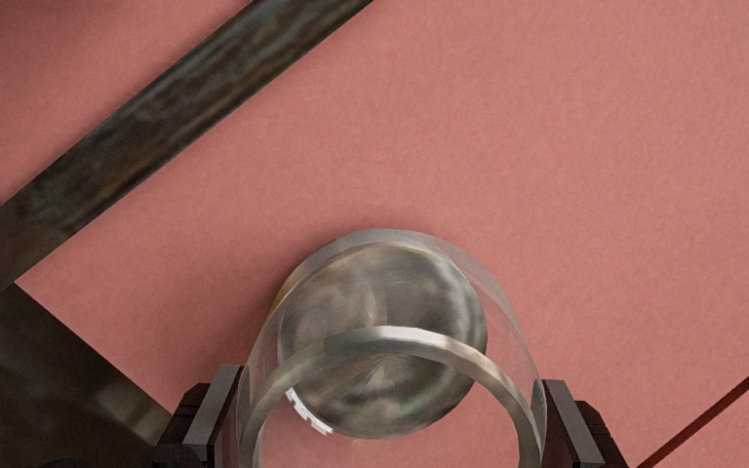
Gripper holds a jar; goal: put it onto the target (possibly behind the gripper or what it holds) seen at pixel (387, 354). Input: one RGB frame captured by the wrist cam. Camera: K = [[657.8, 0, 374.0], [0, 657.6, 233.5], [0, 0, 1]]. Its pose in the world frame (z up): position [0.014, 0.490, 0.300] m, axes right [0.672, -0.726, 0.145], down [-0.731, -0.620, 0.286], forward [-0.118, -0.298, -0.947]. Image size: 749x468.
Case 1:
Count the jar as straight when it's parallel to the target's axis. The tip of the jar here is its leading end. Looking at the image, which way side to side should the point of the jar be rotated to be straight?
Left
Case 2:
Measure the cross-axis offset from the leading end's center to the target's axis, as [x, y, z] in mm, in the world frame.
[-5.3, -5.0, 0.0]
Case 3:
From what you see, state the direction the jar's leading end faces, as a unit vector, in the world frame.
[0.12, -0.13, -0.98]
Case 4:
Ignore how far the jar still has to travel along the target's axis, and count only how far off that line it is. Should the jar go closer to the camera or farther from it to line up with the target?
Farther
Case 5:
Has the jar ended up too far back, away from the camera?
No
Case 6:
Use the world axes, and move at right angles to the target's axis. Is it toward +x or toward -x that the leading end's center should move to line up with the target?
-x
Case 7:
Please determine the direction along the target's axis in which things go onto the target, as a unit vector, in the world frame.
[0.00, 0.00, -1.00]
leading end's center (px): (391, 344)
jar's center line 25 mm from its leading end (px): (390, 386)
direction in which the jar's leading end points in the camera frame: [0.03, -0.29, 0.96]
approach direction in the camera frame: [-0.14, -0.29, 0.95]
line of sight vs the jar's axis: 26°
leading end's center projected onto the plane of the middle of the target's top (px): (387, 333)
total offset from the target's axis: 0.0073 m
